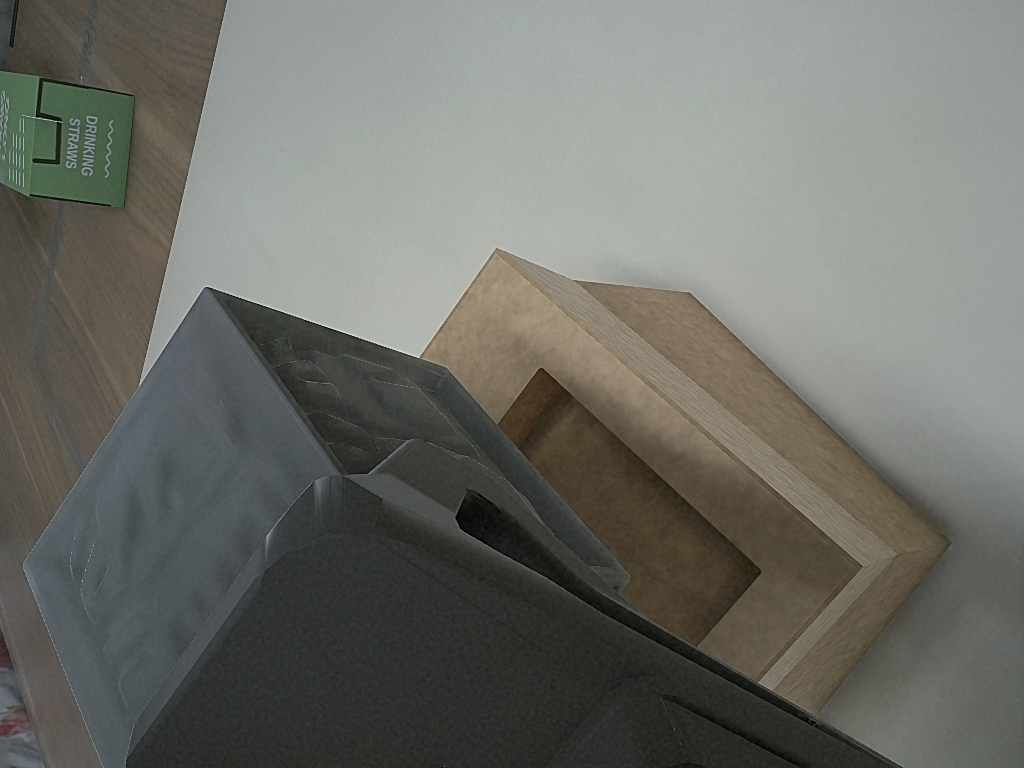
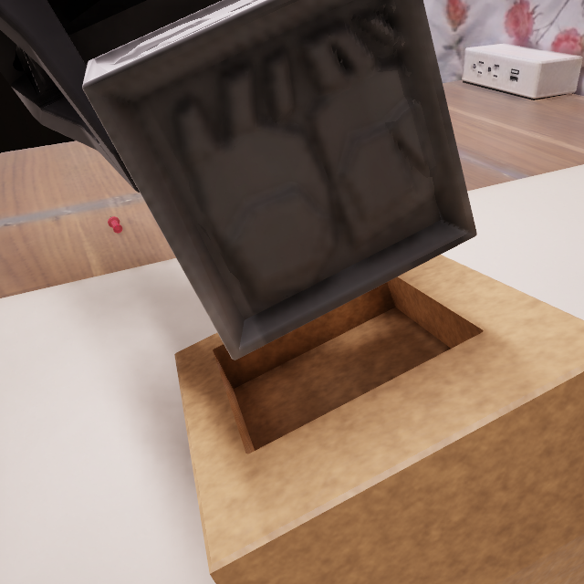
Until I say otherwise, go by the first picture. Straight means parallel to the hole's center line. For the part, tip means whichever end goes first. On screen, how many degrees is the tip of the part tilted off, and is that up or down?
7.1°, down

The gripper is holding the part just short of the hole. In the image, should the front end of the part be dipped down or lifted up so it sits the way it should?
up

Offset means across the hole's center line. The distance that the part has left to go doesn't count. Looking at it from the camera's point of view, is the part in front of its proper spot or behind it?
behind

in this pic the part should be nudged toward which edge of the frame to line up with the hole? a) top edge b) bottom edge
b

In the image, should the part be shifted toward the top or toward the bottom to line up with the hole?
Toward the bottom

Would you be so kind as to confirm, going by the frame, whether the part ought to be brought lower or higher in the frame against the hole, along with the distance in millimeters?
Lower, 2.5 mm

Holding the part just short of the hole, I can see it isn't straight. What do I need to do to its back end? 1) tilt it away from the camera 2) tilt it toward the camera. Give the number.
2

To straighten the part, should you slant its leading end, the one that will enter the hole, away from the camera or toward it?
away

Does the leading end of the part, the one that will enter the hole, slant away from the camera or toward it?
toward
